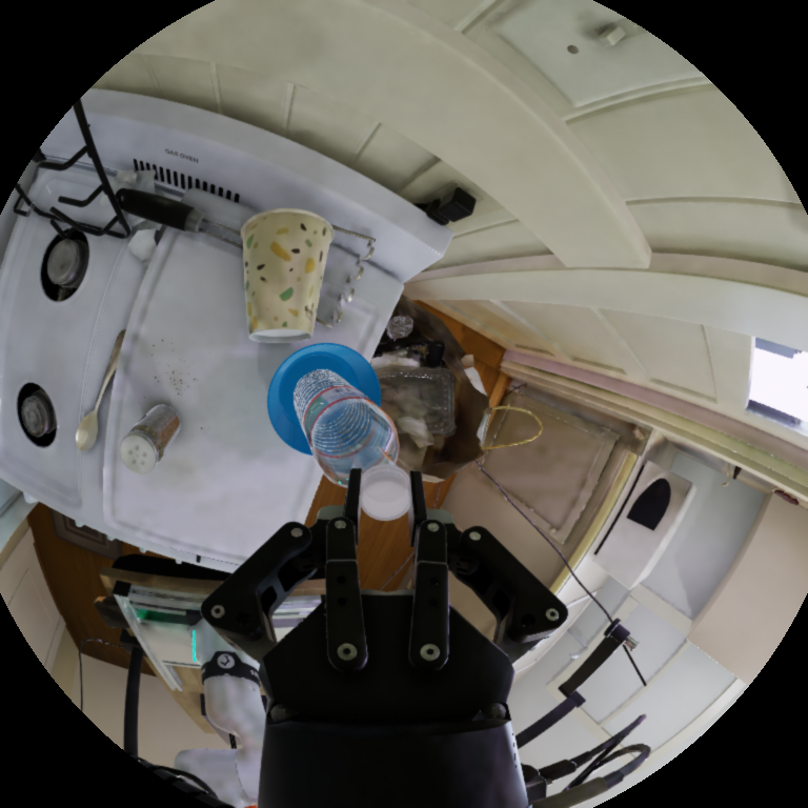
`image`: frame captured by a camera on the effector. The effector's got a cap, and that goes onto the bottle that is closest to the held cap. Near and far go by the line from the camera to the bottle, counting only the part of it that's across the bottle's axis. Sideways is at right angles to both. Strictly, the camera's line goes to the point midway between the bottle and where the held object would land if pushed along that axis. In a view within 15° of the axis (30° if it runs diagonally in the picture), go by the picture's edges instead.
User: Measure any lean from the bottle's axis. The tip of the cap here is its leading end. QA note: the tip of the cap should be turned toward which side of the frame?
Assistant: Left
